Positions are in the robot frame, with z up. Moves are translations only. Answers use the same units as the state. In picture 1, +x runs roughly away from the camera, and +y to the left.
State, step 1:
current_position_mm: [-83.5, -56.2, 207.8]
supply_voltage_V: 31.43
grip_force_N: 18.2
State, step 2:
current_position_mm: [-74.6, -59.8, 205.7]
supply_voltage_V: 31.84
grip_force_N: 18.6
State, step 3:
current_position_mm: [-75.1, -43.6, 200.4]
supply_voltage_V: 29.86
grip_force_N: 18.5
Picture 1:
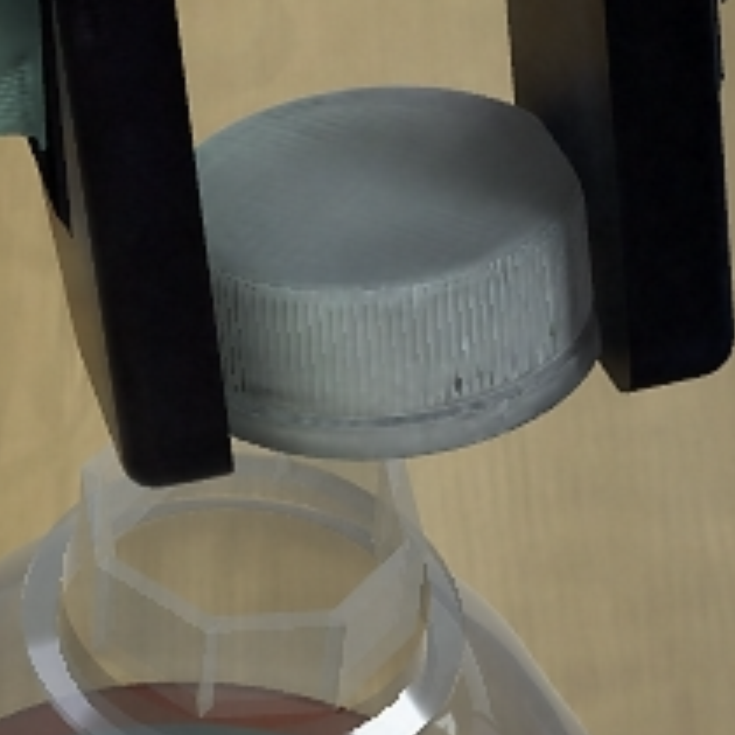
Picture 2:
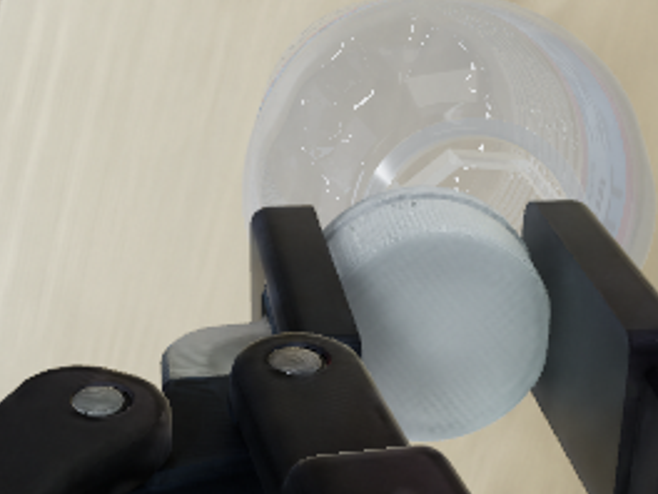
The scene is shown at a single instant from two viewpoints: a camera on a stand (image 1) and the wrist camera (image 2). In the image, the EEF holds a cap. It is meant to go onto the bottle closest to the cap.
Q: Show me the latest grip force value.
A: 18.5 N
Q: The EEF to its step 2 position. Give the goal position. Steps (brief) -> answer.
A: Now at [-75.1, -43.6, 200.4]
Move by [0.5, -16.2, 5.3]
x: -75.1 + 0.5 = -74.6
y: -43.6 - 16.2 = -59.8
z: 200.4 + 5.3 = 205.7
So: [-74.6, -59.8, 205.7]
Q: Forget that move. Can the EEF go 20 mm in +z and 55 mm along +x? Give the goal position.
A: [-20.1, -43.6, 220.4]
